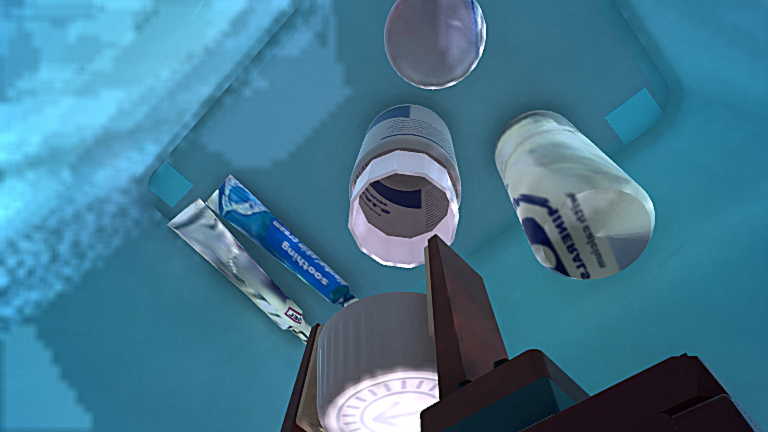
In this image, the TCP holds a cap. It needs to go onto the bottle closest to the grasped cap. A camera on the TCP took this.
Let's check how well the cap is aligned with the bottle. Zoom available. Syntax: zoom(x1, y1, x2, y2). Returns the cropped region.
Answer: zoom(150, 62, 520, 432)
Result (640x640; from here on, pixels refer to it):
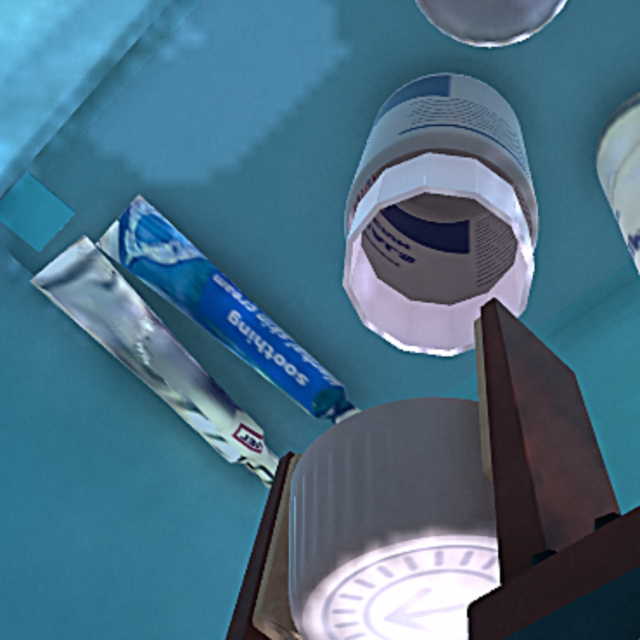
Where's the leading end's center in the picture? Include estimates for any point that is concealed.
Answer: [421, 484]
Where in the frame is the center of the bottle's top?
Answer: [437, 274]
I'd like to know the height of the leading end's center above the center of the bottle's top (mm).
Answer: 39.0 mm
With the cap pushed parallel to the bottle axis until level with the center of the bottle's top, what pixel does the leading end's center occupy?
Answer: [429, 363]
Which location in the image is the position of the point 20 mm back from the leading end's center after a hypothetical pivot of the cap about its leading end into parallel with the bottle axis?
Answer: [414, 573]
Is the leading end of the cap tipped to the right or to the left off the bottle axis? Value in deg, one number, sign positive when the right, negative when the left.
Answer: -9
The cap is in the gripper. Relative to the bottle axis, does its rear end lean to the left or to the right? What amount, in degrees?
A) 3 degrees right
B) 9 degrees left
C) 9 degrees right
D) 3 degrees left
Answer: C
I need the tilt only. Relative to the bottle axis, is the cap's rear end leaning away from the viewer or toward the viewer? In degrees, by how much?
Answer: Away, 11 degrees
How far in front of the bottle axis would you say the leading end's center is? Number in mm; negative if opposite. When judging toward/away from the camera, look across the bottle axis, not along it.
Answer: -22.4
